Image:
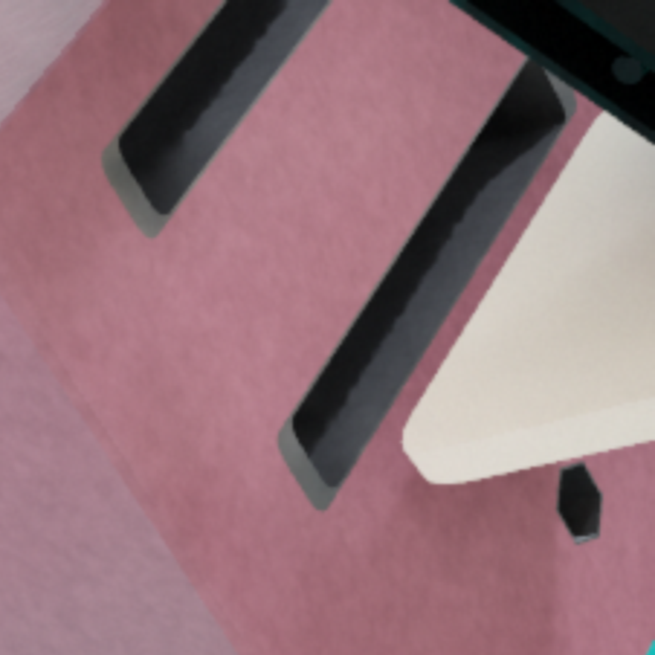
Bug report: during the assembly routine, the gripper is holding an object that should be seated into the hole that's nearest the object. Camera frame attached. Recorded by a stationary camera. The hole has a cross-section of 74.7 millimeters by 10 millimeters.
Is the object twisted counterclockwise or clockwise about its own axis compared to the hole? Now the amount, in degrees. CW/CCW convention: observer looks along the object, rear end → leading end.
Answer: counterclockwise, 1 degree

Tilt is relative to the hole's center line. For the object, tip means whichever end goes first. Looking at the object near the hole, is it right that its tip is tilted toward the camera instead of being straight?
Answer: No

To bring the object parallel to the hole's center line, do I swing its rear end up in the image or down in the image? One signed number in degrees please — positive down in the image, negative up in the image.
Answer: +3

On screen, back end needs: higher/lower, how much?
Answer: Lower, 3°

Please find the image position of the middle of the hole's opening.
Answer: [438, 259]

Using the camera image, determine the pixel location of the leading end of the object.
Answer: [511, 284]

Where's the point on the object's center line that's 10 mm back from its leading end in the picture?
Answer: [583, 263]

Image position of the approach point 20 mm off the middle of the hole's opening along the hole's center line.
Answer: [588, 222]

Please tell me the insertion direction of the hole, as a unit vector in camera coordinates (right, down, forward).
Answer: [-0.69, 0.13, 0.71]

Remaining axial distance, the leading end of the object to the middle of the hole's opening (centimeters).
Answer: 0.9 cm

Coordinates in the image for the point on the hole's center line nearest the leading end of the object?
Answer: [500, 244]

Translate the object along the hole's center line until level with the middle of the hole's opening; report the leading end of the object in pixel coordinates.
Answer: [449, 298]

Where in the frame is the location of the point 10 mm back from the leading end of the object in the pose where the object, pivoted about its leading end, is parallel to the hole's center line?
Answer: [587, 266]

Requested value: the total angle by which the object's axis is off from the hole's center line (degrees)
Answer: 4 degrees
